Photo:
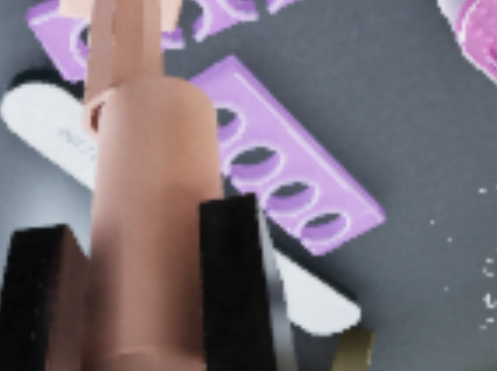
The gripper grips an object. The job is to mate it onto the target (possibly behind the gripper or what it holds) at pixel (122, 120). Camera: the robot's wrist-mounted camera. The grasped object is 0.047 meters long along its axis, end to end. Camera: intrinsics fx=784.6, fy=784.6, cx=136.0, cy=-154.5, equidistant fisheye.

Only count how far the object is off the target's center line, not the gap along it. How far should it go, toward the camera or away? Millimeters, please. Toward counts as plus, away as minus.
-4 mm
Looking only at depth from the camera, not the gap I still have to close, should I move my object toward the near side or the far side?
Toward the far side.
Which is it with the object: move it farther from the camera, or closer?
Move it farther from the camera, 4 mm.
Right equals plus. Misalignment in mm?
6 mm
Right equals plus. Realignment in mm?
-6 mm
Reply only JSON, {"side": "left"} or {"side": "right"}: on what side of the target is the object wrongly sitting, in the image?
{"side": "right"}
